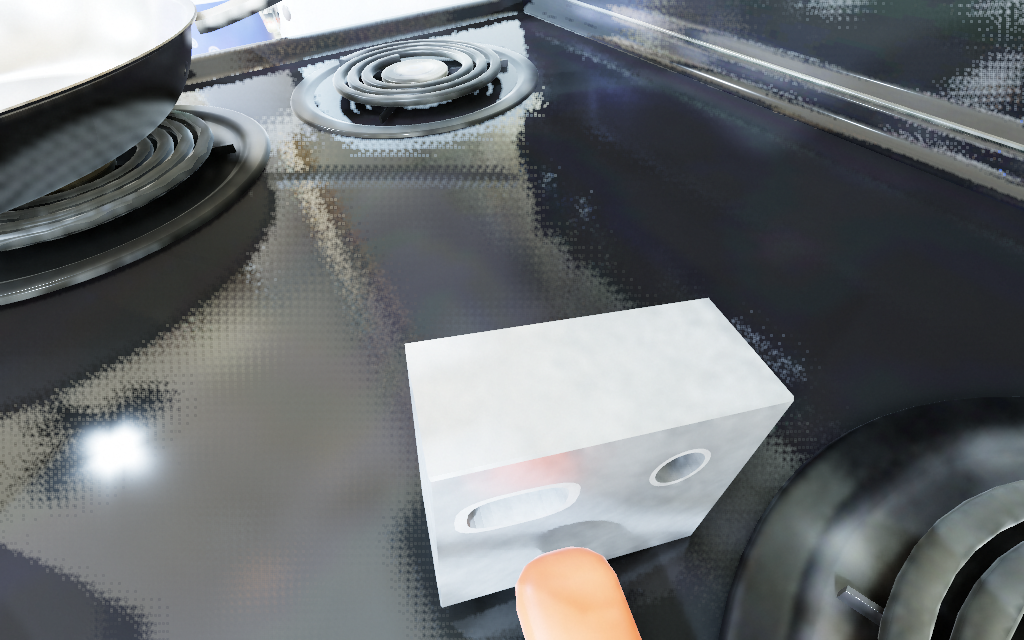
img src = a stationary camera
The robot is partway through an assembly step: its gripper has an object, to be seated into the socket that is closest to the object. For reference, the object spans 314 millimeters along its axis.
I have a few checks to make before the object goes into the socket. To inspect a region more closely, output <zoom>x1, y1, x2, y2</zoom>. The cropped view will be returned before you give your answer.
<zoom>360, 320, 630, 590</zoom>
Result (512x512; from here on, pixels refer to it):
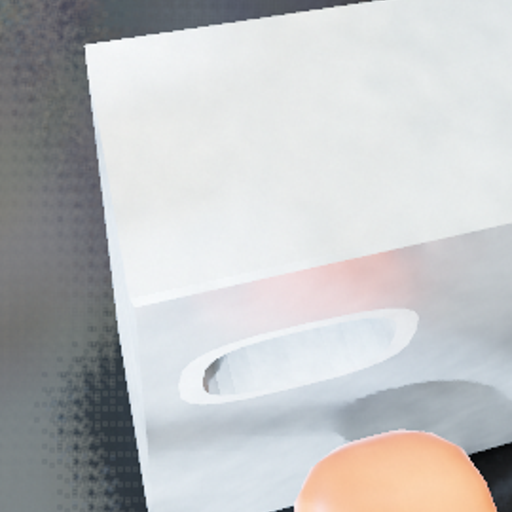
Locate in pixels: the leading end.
[368, 445]
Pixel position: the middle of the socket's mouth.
[301, 356]
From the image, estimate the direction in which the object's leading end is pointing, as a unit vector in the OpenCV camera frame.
[-0.28, -0.66, 0.70]
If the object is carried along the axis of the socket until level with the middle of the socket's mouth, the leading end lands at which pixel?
[344, 374]
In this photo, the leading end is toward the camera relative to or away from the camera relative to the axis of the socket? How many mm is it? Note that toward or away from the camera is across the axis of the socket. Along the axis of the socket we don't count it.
Away, 7.0 mm
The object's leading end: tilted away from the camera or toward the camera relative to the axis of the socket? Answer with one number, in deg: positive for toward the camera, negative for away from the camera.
-1
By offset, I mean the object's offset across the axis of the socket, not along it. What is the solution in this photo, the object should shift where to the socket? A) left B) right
A
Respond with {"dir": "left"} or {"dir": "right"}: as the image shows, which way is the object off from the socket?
{"dir": "right"}
